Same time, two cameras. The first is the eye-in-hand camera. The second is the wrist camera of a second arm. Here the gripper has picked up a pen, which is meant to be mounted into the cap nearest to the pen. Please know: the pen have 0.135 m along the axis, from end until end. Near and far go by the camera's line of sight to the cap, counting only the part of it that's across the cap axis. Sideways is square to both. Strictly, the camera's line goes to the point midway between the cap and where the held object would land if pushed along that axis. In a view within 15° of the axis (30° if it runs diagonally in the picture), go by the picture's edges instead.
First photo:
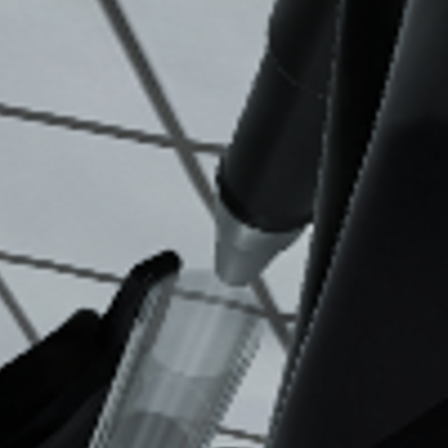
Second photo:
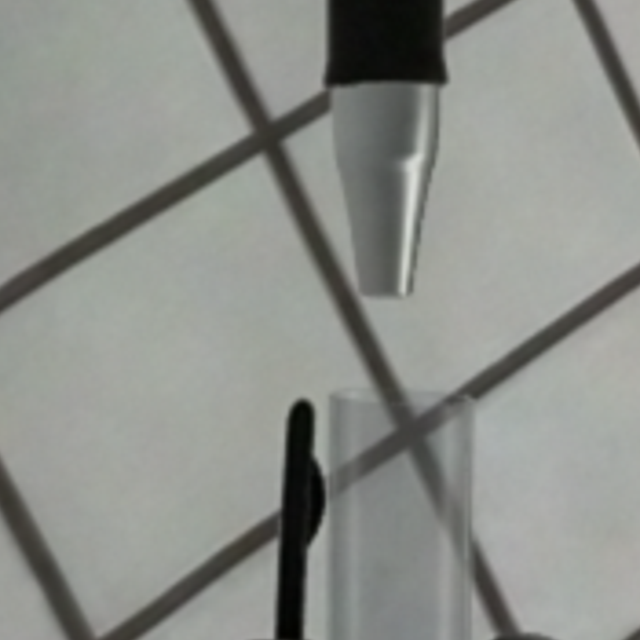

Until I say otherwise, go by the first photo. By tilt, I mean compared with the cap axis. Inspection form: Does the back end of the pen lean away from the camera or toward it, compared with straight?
The back end leans 2° away from the camera.

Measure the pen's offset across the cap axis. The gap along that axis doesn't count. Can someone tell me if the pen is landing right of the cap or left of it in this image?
It's landing right of it.

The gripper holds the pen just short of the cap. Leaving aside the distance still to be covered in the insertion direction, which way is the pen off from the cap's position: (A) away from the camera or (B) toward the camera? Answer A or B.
A

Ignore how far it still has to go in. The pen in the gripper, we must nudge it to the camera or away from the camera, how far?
To the camera, 2.5 mm.
